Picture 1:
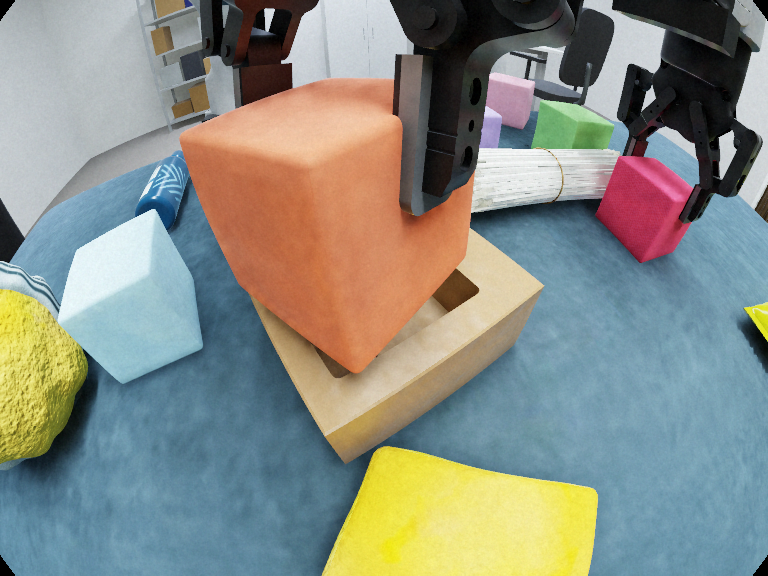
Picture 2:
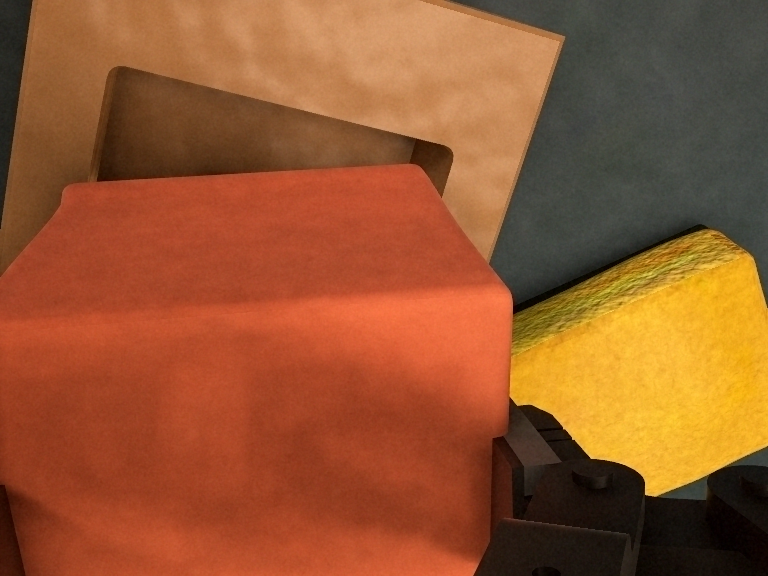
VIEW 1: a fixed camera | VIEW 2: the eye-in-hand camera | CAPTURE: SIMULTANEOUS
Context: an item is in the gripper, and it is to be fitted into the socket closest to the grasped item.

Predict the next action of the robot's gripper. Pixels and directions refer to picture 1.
Swing the item's tail end 3° towards the camera, pivoting on its leading end. Twist it 17° clockwise, as seen from its tail end. Shift the item 6.6 mm right and 6.9 mm away from the camera. Then guide it straight in.
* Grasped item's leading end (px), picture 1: (350, 271)
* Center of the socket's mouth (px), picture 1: (366, 276)
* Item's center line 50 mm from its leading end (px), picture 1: (331, 157)
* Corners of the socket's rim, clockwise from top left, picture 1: (265, 264), (387, 210), (482, 291), (335, 381)
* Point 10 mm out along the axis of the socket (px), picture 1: (365, 260)
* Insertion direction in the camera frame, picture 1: [0.03, 0.66, 0.75]
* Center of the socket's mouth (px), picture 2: (252, 271)
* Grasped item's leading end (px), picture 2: (260, 331)
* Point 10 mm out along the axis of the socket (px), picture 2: (254, 288)
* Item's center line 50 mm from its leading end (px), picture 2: (262, 461)
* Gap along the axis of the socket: 11.1 mm
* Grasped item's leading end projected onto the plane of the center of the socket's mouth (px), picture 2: (257, 310)
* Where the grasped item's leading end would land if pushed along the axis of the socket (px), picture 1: (353, 289)
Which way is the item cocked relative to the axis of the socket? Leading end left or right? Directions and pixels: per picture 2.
Right
